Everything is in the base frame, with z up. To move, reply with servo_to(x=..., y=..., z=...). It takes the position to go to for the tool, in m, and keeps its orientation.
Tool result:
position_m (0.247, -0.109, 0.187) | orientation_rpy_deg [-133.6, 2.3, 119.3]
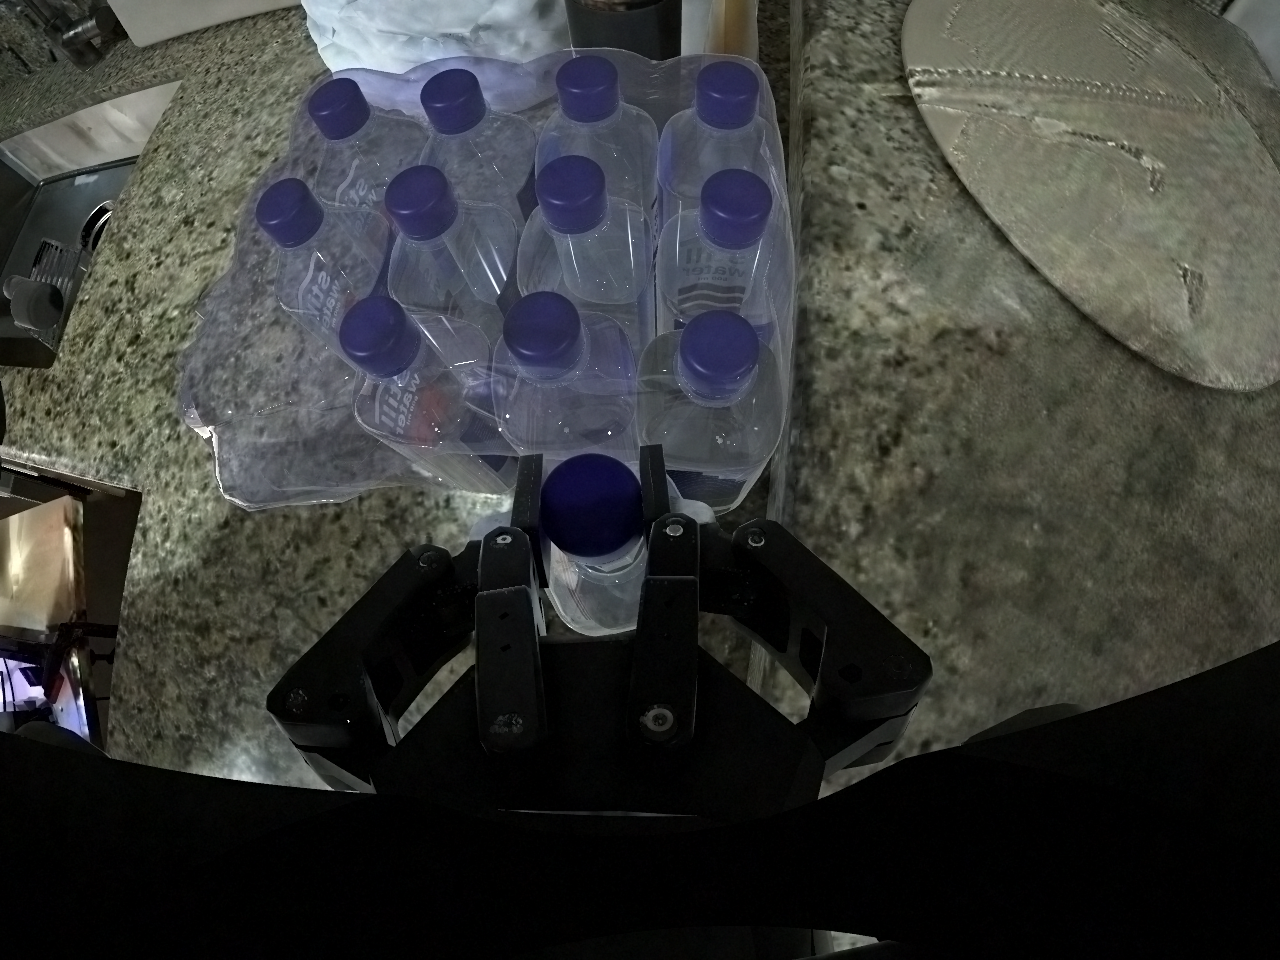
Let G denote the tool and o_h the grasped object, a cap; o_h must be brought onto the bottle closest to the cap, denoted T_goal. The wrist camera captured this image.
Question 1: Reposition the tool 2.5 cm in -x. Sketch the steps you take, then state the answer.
Now at (0.247, -0.109, 0.187)
Move by (-0.025, 0.000, 0.000)
x: 0.247 - 0.025 = 0.222
y: -0.109 + 0.000 = -0.109
z: 0.187 + 0.000 = 0.187
Answer: servo_to(x=0.222, y=-0.109, z=0.187)
